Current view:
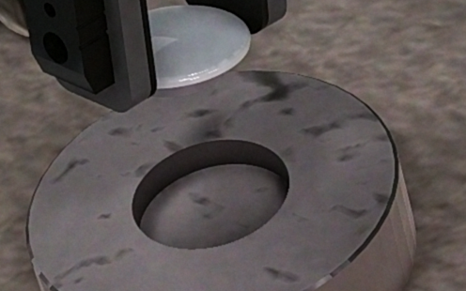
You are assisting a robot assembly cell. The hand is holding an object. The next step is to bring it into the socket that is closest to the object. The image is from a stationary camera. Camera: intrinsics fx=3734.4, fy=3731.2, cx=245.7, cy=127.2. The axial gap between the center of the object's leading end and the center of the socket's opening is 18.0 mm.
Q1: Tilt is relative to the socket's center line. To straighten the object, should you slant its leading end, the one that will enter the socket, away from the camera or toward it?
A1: away
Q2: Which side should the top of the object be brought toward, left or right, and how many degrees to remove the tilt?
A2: Left, 7°
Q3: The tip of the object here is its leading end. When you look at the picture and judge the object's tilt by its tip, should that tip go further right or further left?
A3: The tip should go further right.
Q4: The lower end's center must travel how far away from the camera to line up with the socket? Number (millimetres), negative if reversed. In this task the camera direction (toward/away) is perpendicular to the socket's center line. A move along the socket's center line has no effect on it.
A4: -15
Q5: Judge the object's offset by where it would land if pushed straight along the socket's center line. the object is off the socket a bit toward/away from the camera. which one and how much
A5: away, 15 mm
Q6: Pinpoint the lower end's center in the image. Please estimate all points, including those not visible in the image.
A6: (176,72)
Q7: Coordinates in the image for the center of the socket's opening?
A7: (210,193)
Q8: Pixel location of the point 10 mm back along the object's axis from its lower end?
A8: (169,25)
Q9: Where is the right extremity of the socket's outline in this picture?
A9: (288,171)
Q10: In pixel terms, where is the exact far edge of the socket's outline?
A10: (196,144)
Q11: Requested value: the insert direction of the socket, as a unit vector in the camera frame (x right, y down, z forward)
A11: [0.21, 0.74, 0.63]
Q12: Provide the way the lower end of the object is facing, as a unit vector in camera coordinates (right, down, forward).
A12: [0.12, 0.86, 0.49]
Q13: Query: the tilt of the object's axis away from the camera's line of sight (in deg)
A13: 62 degrees
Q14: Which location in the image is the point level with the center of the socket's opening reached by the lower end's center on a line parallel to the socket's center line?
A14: (196,143)
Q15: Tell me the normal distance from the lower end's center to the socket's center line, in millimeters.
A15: 15 mm
